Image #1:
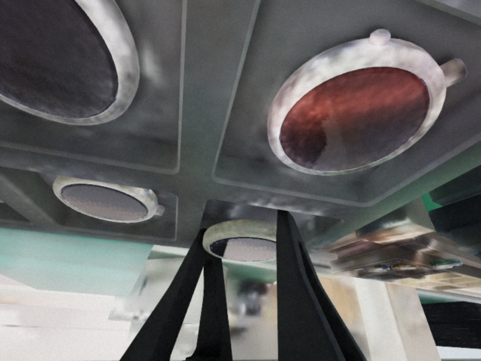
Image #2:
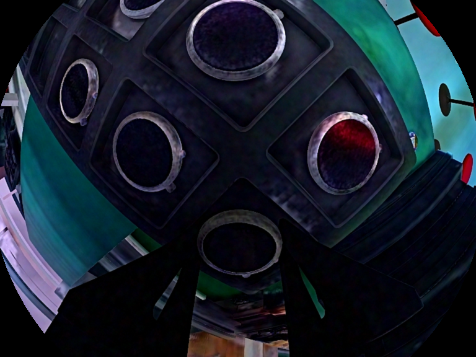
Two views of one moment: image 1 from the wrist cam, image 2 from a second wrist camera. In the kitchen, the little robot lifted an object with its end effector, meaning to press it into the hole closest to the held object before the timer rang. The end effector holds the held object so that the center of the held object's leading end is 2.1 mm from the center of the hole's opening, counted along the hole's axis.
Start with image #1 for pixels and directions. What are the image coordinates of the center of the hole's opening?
[258, 234]

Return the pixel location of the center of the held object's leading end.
[247, 235]

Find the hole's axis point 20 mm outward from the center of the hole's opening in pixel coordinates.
[259, 272]

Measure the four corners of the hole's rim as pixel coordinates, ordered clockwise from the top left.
[206, 198], [347, 220], [290, 255], [194, 243]

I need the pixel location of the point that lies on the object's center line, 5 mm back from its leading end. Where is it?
[247, 244]

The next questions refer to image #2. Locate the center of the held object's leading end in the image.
[239, 241]

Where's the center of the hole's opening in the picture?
[247, 246]

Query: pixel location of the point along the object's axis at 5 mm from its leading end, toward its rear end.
[239, 247]

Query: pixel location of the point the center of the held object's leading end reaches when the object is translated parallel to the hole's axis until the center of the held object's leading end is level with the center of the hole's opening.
[239, 239]

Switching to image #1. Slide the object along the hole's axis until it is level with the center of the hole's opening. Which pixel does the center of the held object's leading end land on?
[247, 231]

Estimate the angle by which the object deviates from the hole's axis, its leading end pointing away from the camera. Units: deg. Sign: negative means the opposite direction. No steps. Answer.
1.0

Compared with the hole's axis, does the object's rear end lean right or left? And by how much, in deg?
0.5 degrees right

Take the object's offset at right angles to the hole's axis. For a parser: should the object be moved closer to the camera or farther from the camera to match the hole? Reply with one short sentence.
It should be moved farther from the camera.

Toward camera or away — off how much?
3 mm toward the camera.

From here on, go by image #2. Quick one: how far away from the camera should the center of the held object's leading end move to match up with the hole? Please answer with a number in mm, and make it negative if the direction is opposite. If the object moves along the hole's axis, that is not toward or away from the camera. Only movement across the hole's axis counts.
6

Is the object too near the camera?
Yes
